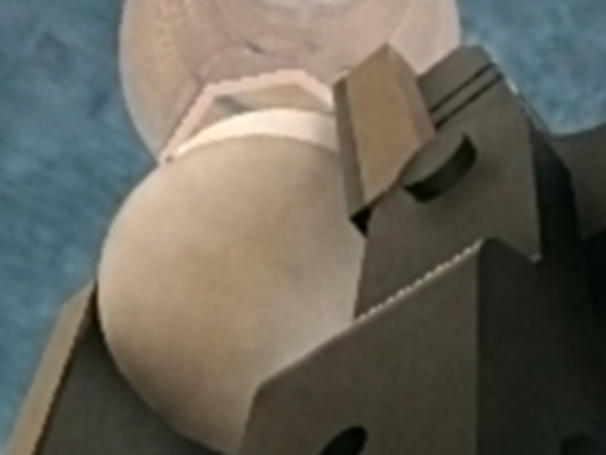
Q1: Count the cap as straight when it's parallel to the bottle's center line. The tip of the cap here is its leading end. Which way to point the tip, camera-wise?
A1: Toward the camera.

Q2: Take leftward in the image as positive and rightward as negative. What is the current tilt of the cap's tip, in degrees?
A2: -7°

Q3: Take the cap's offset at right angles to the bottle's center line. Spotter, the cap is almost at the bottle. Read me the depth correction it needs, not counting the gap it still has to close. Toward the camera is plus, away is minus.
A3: +4 mm

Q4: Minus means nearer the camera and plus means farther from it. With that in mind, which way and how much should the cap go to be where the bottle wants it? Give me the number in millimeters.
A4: -4 mm

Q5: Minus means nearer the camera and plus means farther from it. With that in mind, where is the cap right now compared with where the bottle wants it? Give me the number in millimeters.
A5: +4 mm

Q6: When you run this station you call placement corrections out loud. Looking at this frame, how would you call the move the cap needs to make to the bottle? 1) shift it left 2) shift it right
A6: 1

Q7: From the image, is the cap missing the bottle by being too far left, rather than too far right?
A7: No
